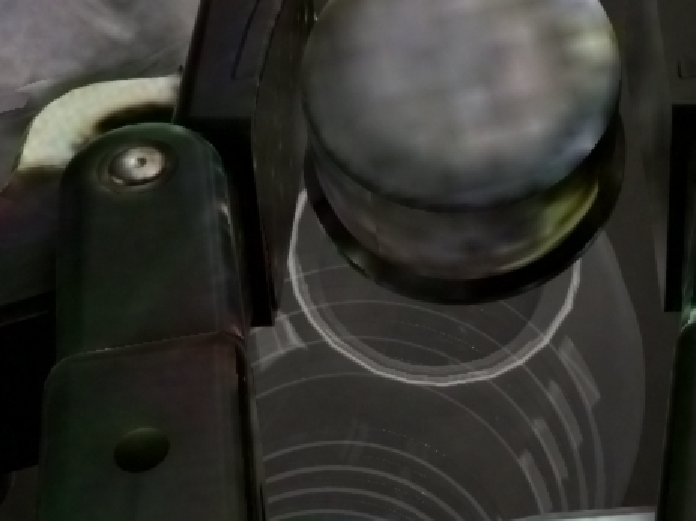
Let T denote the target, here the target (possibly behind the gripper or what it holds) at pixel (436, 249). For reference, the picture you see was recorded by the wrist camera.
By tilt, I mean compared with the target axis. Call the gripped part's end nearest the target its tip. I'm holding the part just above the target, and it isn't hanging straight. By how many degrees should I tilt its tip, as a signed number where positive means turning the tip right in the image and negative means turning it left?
-8.2°
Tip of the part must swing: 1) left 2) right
1
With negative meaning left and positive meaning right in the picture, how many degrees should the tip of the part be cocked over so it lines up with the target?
-8.2°
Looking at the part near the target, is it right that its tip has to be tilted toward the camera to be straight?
Yes
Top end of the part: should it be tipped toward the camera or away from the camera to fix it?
away
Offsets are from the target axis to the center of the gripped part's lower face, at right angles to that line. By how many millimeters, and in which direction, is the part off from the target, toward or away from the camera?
3.5 mm toward the camera
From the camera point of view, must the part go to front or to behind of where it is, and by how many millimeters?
To behind, 3.5 mm
